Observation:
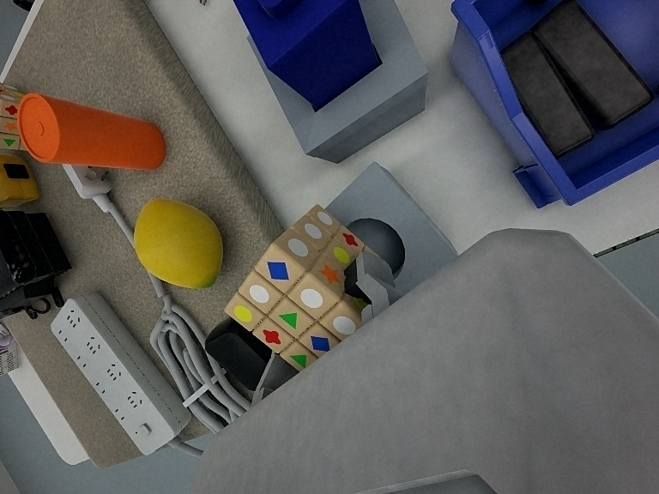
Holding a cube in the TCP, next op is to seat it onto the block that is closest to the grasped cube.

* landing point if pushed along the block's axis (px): [337, 252]
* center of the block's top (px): [367, 254]

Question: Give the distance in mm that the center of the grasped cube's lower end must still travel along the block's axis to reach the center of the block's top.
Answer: Hard to tell from this far: about 23 to 43 mm. A closer look would settle it.
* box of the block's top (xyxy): [286, 160, 466, 335]
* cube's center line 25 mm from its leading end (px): [313, 282]

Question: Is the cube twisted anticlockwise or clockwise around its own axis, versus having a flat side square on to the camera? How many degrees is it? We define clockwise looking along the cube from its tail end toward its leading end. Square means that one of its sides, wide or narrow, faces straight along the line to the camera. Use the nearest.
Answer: clockwise, 9°

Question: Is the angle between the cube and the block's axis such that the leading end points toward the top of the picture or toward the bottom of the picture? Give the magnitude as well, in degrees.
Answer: up, 14°
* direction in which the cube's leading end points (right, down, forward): [0.30, -0.44, 0.85]
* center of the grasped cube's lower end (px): [327, 261]
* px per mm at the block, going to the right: 1.4

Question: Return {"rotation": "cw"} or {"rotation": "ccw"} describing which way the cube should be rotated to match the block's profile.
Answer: {"rotation": "cw"}

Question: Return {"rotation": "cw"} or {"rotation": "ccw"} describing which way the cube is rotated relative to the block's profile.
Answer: {"rotation": "ccw"}

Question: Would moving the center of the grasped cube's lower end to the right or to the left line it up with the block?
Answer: right
